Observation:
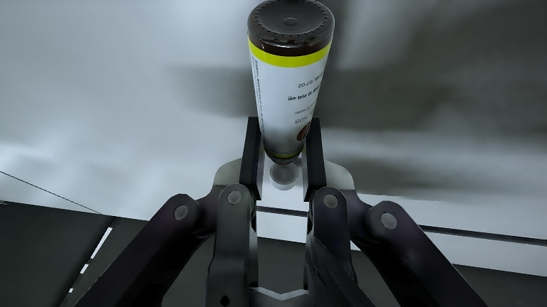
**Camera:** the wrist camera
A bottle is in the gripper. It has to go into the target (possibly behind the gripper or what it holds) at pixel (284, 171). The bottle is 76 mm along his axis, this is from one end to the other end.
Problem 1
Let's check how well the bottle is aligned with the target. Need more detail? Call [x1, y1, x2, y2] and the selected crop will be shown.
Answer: [160, 0, 360, 200]
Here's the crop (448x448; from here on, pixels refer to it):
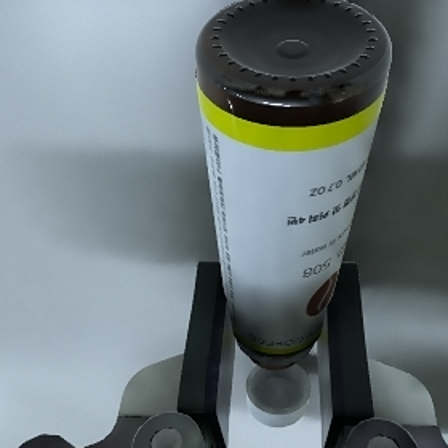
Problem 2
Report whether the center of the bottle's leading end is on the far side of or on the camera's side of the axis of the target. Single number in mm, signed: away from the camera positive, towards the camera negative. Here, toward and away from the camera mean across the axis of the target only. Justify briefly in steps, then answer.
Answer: Leading end at (274, 344), target at (278, 385)
Gap along the axis ≈ 26.2 mm
Pushed straight in, it lands at (272, 391)
Its miss has a component of 6.3 px towards the camera
Scale that way ≈ 2.64 px/mm
Offset = 6.3 / 2.64 = 2.4 mm
Answer: -2.4
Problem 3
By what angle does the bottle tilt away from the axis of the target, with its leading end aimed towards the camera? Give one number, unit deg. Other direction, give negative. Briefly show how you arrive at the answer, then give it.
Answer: If it were straight, the bottle would be seen about 36° from end-on
It's seen about 29° from end-on
Its rear end leans 36 - 29 = 7° towards the camera, so its leading end points away from the camera
Answer: -7
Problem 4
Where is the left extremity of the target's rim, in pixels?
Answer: (251, 383)
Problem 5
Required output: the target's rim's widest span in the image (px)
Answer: 55
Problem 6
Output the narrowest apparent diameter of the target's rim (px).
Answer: 47
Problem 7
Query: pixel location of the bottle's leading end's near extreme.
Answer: (272, 371)
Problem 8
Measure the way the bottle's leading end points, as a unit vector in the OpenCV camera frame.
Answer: [0.01, 0.48, 0.88]
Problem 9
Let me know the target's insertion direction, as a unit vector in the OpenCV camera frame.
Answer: [0.01, 0.59, 0.81]
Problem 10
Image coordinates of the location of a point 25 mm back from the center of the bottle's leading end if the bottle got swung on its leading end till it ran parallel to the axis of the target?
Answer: (278, 280)
